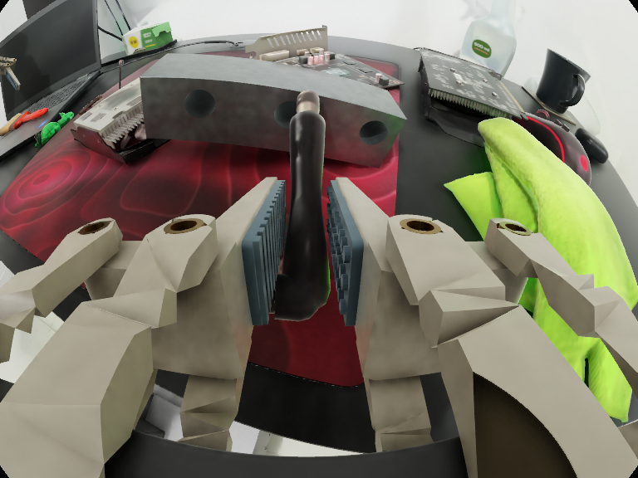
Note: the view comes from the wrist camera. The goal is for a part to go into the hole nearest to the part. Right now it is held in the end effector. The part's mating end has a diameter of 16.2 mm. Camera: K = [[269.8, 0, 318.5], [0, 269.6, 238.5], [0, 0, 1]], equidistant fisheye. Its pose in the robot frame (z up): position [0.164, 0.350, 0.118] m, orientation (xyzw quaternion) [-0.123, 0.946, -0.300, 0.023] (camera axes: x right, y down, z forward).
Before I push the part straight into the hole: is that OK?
Not yet. Swing the part's rear end 5° to the right and 8° toward the viewer, pivoting on its leading end. Shift the part 10 mm to the left and 12 mm away from the viewer. Then push it straight in.

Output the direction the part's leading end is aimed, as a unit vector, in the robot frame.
[0.25, -0.96, 0.14]

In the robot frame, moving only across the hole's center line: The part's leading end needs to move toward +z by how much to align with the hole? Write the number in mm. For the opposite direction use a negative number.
-12

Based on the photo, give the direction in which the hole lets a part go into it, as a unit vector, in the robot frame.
[0.33, -0.95, 0.00]

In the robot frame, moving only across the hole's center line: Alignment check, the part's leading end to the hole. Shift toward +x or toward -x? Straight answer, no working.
+x

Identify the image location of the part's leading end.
(308, 97)

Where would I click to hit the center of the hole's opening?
(290, 115)

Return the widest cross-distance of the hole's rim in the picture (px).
33 px

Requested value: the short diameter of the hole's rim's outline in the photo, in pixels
27 px

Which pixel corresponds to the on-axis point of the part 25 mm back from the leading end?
(307, 126)

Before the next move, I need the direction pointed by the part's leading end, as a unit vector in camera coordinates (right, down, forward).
[0.00, -0.89, 0.45]

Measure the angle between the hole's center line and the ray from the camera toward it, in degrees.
29°

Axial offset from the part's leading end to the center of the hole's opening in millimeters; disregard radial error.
3 mm

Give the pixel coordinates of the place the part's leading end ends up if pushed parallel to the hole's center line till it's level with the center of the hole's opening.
(308, 95)

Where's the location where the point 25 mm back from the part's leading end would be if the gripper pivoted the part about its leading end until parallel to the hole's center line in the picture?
(311, 120)

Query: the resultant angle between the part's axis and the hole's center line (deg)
9°
